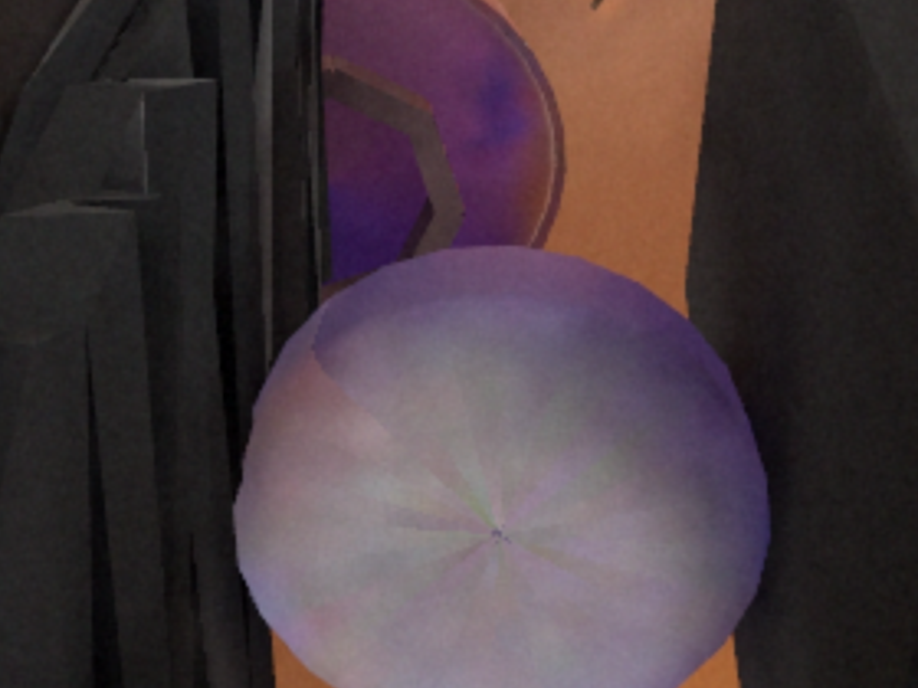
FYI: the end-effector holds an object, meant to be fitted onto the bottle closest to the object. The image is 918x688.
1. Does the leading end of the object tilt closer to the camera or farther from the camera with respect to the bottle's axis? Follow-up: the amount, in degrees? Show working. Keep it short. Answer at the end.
If it were straight, the object would be seen about 24° from end-on
It's seen about 22° from end-on
Its rear end leans 24 - 22 = 2° closer to the camera, so its leading end points farther from the camera
Answer: farther, 2°
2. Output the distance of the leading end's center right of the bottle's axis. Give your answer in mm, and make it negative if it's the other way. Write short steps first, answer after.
Leading end at [502, 448], bottle at [324, 207]
Gap along the axis ≈ 23.2 mm
Pushed straight on, it lands at [453, 257]
Its miss has a component of 119.5 px right
Scale that way ≈ 20.66 px/mm
Offset = 119.5 / 20.66 = 5.8 mm
Answer: 5.8
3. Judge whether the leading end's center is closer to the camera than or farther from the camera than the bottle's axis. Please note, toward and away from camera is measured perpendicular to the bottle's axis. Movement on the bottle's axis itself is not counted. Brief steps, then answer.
Leading end at [502, 448], bottle at [324, 207]
Gap along the axis ≈ 23.2 mm
Pushed straight on, it lands at [453, 257]
Its miss has a component of 68.7 px farther from the camera
Scale that way ≈ 19.72 px/mm
Offset = 68.7 / 19.72 = 3.5 mm
Answer: farther
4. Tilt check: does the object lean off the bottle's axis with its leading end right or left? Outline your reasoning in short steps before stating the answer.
Leading end at [502, 448]
10 mm back along its center line: [500, 569]
If it were straight, that would be at [536, 579]
The difference has a component of 33.7 px left
At about 32.43 px/mm, that's 33.7 / 32.43 = 1.0 mm
Its rear end leans asin(1.0 / 10) = 6° that way, so its leading end points right
Answer: right
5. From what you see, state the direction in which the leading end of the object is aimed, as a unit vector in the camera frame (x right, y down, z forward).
[0.00, -0.23, 0.97]
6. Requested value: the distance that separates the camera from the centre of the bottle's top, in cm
8.5 cm
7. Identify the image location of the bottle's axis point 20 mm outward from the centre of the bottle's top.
[328, 353]
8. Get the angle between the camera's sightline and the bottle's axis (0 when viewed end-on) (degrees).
16°
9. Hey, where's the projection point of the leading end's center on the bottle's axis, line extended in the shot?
[329, 384]
